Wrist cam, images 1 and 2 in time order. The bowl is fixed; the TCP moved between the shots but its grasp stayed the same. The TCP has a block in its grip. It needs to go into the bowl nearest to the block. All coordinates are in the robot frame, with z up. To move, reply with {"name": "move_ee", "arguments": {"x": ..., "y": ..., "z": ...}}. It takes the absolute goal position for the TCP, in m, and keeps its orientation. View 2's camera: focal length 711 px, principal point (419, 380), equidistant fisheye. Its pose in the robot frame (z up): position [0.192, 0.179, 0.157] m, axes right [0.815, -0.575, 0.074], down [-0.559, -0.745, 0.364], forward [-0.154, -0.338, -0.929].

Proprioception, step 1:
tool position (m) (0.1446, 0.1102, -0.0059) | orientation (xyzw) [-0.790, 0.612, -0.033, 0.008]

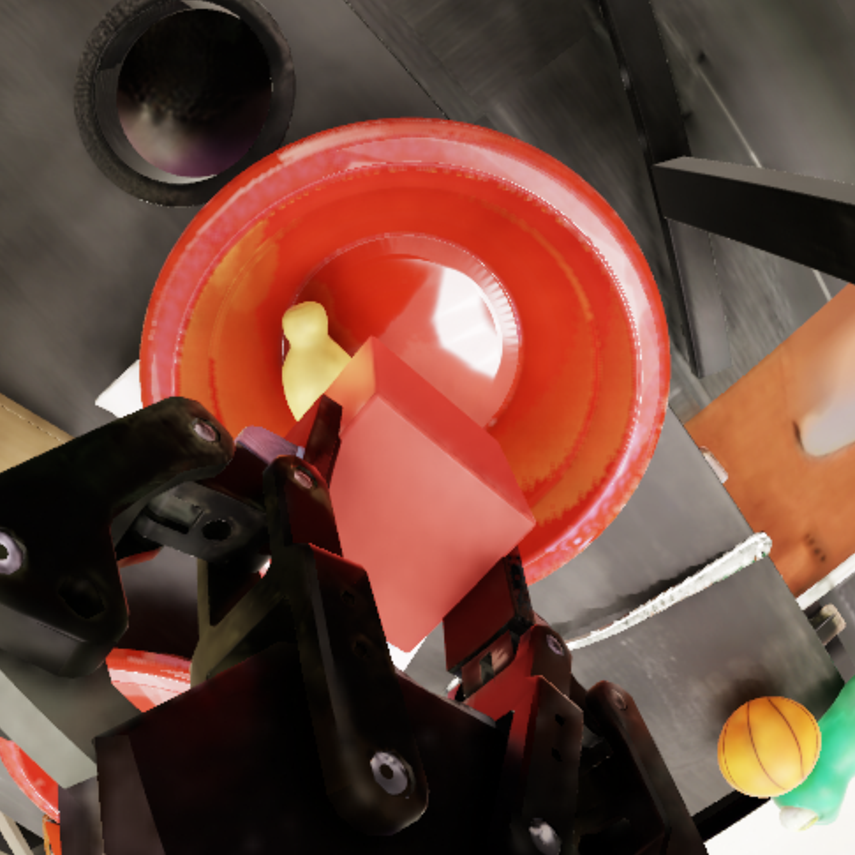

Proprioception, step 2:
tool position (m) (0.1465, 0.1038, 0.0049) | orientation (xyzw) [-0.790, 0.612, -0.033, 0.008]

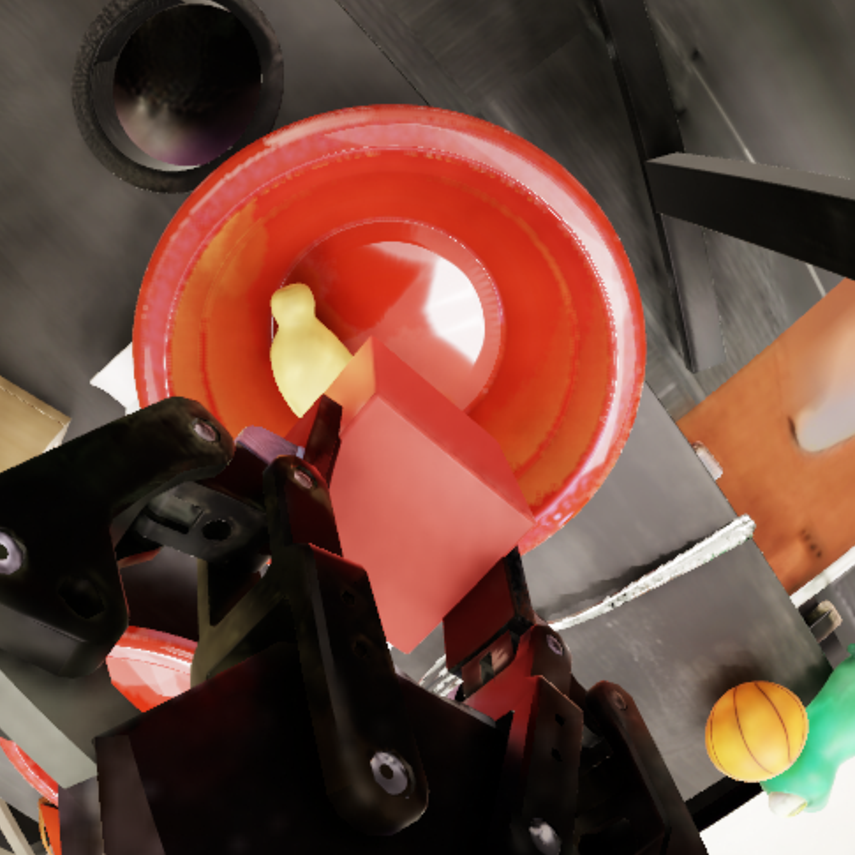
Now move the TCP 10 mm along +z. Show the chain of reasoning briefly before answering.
Now at (0.1465, 0.1038, 0.0049)
Move by (0.0000, 0.0000, 0.0100)
x: 0.1465 + 0.0000 = 0.1465
y: 0.1038 + 0.0000 = 0.1038
z: 0.0049 + 0.0100 = 0.0149
Final answer: {"name": "move_ee", "arguments": {"x": 0.1465, "y": 0.1038, "z": 0.0149}}
